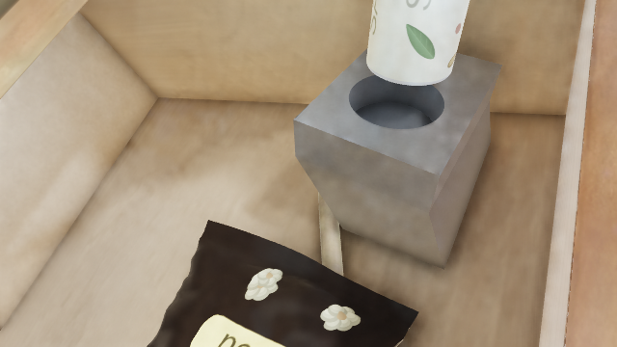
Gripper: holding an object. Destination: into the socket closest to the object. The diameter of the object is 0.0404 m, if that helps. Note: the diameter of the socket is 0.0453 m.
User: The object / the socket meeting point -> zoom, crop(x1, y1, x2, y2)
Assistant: crop(310, 0, 510, 200)
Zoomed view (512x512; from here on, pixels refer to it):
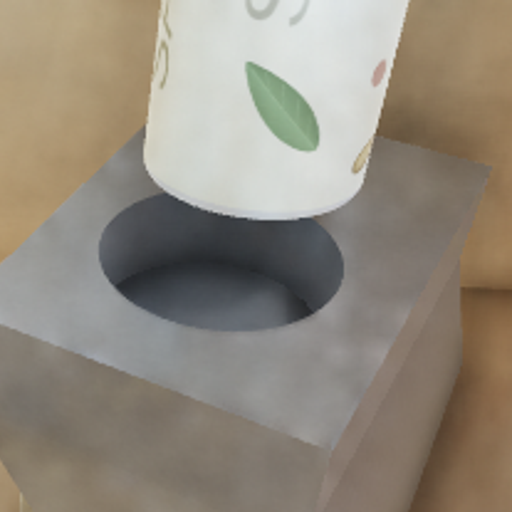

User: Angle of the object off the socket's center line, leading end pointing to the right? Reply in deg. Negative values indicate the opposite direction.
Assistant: -0.5

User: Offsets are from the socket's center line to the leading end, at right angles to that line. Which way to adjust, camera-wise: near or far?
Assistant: Near.

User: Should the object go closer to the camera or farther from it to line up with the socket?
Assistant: Closer

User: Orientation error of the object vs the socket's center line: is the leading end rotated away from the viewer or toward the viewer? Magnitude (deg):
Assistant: 6.7 degrees toward

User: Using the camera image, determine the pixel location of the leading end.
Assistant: [249, 174]

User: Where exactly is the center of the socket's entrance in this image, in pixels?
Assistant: [219, 254]

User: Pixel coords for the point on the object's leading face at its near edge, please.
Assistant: [242, 221]

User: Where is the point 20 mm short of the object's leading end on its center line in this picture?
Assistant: [269, 68]

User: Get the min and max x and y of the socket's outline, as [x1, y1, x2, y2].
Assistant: [98, 188, 343, 331]

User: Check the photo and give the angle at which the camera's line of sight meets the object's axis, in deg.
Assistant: 66.0

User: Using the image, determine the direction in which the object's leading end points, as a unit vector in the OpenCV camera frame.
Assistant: [-0.02, 0.77, 0.63]

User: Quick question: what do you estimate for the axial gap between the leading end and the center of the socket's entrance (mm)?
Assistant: 9.6

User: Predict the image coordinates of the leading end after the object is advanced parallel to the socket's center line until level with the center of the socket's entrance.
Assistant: [242, 217]
